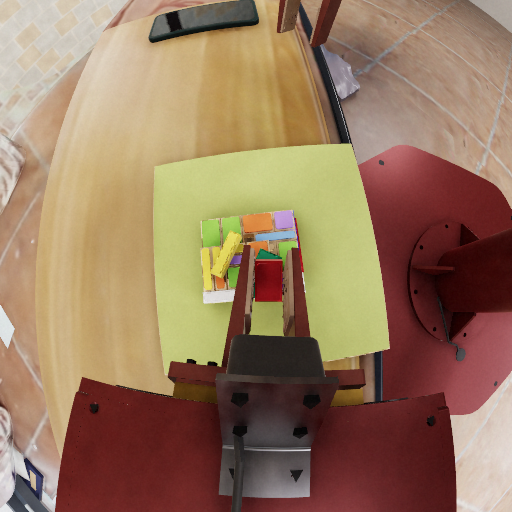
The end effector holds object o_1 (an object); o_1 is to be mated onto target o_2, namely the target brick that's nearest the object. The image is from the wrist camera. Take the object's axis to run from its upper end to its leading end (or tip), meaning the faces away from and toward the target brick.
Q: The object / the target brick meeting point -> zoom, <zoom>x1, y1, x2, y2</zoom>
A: <zoom>220, 230, 320, 330</zoom>
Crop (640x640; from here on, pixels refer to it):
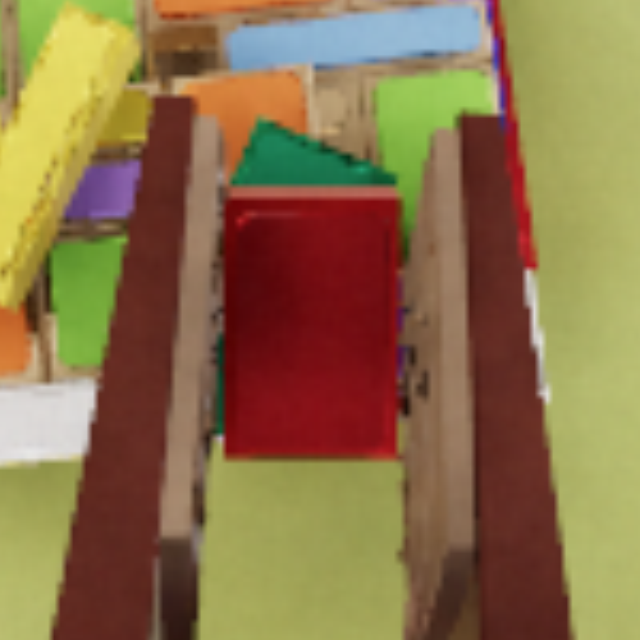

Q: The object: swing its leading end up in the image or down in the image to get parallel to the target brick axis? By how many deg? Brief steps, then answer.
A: Leading end at [310, 312]
10 mm back along its center line: [311, 332]
If it were straight, that would be at [310, 302]
The difference has a component of 29.7 px down in the image
At about 11.18 px/mm, that's 29.7 / 11.18 = 2.7 mm
Its upper end leans asin(2.7 / 10) = 16° that way, so its leading end points up in the image
Final answer: Down, 16 degrees

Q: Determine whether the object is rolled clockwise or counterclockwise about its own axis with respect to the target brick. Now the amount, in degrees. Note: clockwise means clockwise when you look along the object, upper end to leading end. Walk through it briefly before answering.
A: Across its leading end, its midline runs from [227, 312] to [393, 311]
Matched to the target brick, that would run from [233, 279] to [386, 344]
So it's rolled about 24° counterclockwise
Final answer: Counterclockwise, 24 degrees

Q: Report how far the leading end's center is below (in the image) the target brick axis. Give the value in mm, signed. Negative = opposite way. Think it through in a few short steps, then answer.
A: Leading end at [310, 312], target brick at [266, 283]
Gap along the axis ≈ 9.8 mm
Pushed straight on, it lands at [309, 321]
Its miss has a component of 37.7 px down in the image
Scale that way ≈ 9.88 px/mm
Offset = 37.7 / 9.88 = 3.8 mm
Final answer: 3.8

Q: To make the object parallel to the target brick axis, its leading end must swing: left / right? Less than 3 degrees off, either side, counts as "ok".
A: ok

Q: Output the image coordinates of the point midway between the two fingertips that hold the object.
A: [318, 204]

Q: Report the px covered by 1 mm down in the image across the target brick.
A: 9.9

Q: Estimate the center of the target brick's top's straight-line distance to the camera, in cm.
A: 17.2 cm

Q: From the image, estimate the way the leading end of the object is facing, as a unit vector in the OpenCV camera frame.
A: [0.03, -0.09, 1.00]

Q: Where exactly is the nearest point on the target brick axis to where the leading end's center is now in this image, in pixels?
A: [264, 272]
